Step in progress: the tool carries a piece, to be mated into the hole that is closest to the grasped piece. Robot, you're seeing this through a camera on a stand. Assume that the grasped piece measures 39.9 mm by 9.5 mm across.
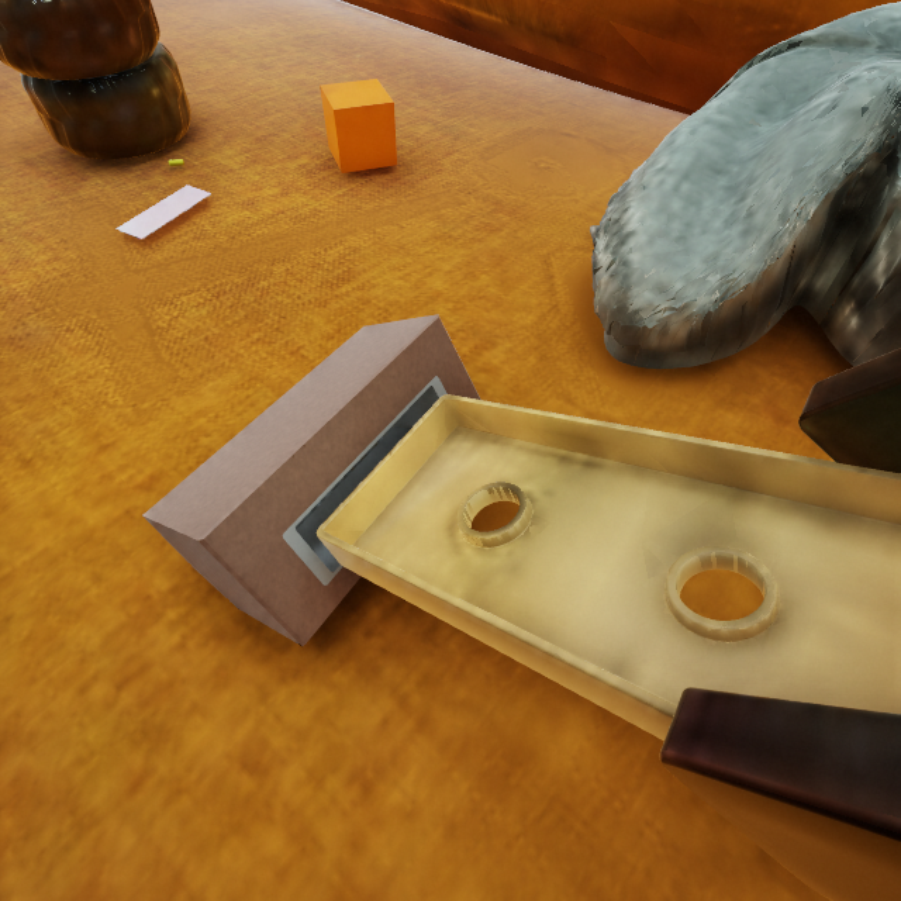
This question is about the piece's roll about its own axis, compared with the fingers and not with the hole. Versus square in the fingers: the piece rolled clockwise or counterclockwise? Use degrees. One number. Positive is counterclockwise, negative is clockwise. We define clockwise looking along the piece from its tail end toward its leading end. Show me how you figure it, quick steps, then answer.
Across its leading end, its midline runs from [325, 549] to [451, 409]
Square in the fingers, that would run from [326, 550] to [450, 407]
So it's rolled about 1° clockwise
Final answer: -1

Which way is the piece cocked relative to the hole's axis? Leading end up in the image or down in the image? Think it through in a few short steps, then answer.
Leading end at [393, 473]
50 mm back along its center line: [627, 552]
If it were straight, that would be at [627, 506]
The difference has a component of 45.8 px down in the image
At about 7.25 px/mm, that's 45.8 / 7.25 = 6.3 mm
Its tail end leans asin(6.3 / 50) = 7° that way, so its leading end points up in the image
Final answer: Up

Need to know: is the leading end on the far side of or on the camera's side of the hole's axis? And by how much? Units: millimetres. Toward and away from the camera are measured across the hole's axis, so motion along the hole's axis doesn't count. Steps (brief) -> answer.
Leading end at [393, 473], hole at [385, 472]
Gap along the axis ≈ 3.1 mm
Pushed straight in, it lands at [383, 472]
Its miss has a component of 1.8 px towards the camera
Scale that way ≈ 3.81 px/mm
Offset = 1.8 / 3.81 = 0.5 mm
Final answer: Camera's side, 0.5 mm

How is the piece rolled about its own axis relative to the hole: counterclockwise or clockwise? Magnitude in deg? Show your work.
Across its leading end, its midline runs from [325, 549] to [451, 409]
Matched to the hole, that would run from [323, 546] to [452, 412]
So it's rolled about 2° counterclockwise
Final answer: Counterclockwise, 2°

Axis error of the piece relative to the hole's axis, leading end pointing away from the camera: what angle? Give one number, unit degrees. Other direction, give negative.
-3

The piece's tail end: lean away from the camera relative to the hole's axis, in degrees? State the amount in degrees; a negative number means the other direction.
3

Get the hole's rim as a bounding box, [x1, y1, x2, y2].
[293, 384, 456, 573]

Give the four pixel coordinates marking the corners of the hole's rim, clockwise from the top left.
[431, 384], [456, 429], [332, 573], [293, 528]

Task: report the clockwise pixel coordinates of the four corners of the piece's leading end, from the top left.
[443, 392], [459, 425], [337, 564], [312, 533]

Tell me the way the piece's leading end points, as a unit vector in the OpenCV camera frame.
[-0.73, -0.19, 0.66]

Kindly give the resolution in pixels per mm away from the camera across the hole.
3.8

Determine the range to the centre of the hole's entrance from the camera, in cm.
11.3 cm

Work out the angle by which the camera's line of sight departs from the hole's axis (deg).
39°
